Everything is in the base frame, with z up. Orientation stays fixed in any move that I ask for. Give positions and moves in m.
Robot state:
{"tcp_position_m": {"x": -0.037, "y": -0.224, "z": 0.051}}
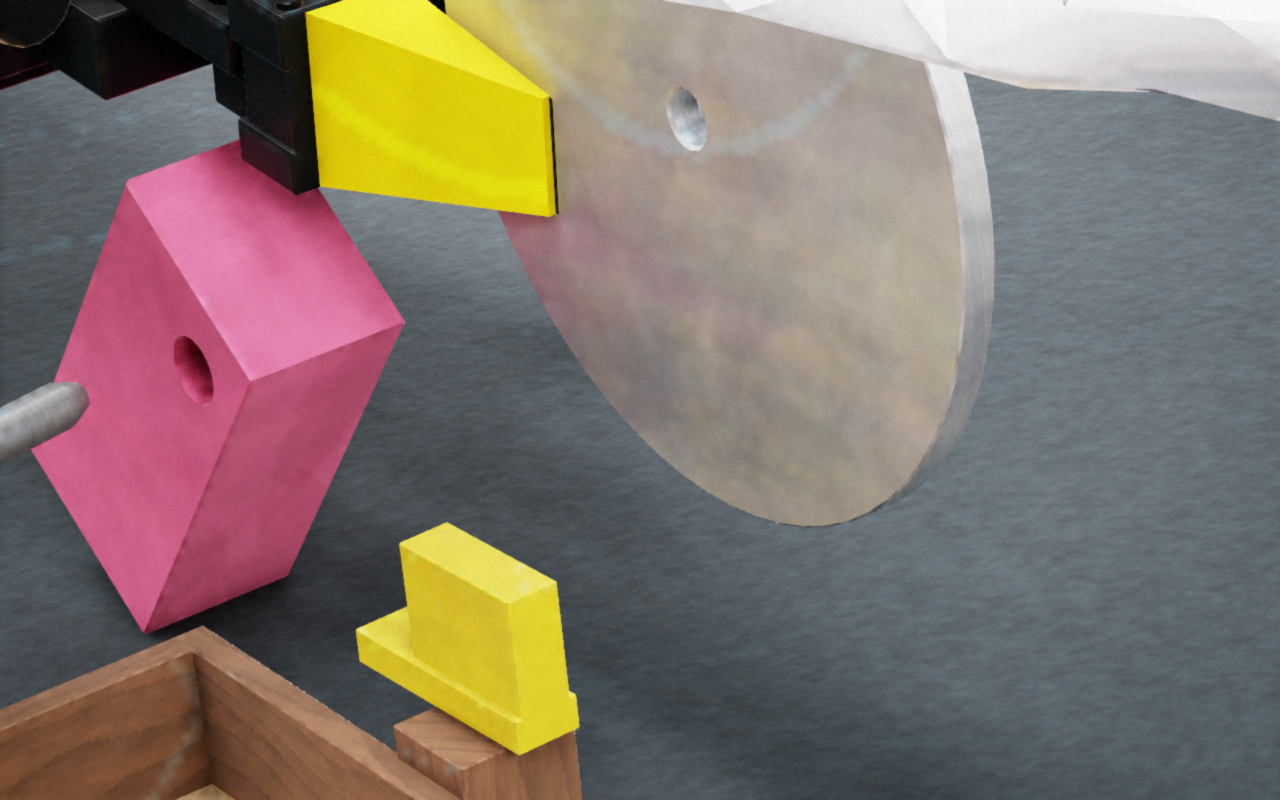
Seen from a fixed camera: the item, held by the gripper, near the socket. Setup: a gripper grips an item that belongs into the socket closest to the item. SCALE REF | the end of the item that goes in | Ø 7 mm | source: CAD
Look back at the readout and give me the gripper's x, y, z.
{"x": -0.037, "y": -0.224, "z": 0.051}
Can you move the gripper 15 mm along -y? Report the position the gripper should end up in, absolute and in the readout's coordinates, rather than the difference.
{"x": -0.037, "y": -0.239, "z": 0.051}
